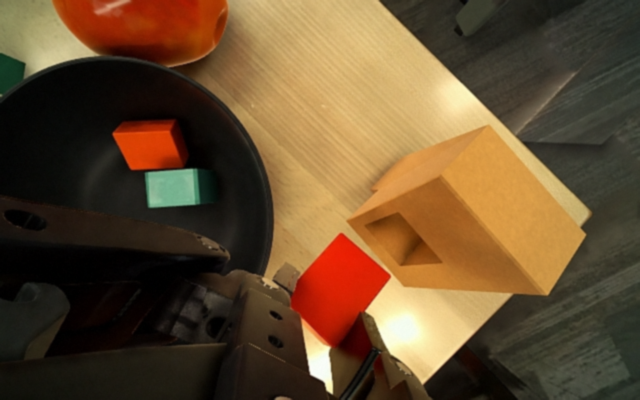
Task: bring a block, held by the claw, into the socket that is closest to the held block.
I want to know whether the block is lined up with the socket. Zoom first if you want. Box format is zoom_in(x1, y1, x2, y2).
zoom_in(270, 100, 540, 370)
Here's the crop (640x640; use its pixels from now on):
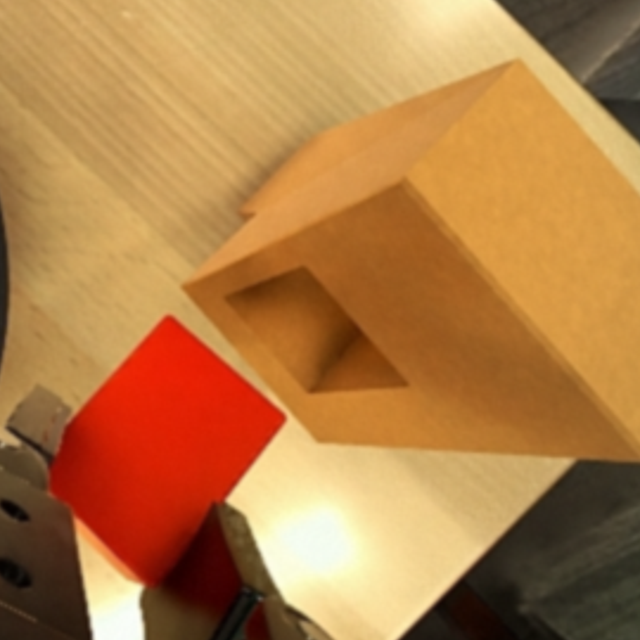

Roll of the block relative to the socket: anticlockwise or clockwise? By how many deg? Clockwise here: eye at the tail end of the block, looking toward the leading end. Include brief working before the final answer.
Across its leading end, its midline runs from [154, 337] to [262, 432]
Matched to the socket, that would run from [157, 334] to [256, 433]
So it's rolled about 13° anticlockwise
Answer: 13° anticlockwise

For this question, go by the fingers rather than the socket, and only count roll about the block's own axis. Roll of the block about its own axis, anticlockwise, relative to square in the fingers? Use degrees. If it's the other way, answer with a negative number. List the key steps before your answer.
Across its leading end, its midline runs from [154, 337] to [262, 432]
Square in the fingers, that would run from [156, 335] to [259, 433]
So it's rolled about 7° anticlockwise
Answer: +7

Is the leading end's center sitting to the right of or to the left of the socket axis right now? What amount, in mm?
7.6 mm left
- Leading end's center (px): [207, 383]
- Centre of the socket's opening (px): [305, 336]
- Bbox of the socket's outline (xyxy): [222, 264, 412, 393]
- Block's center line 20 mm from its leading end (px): [141, 462]
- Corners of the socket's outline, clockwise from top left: [222, 297], [304, 264], [412, 387], [307, 393]
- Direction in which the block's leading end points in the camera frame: [0.66, -0.67, 0.35]
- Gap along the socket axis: 22.0 mm
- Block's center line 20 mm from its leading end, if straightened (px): [136, 457]
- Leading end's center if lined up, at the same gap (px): [235, 412]
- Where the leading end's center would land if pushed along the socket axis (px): [278, 310]
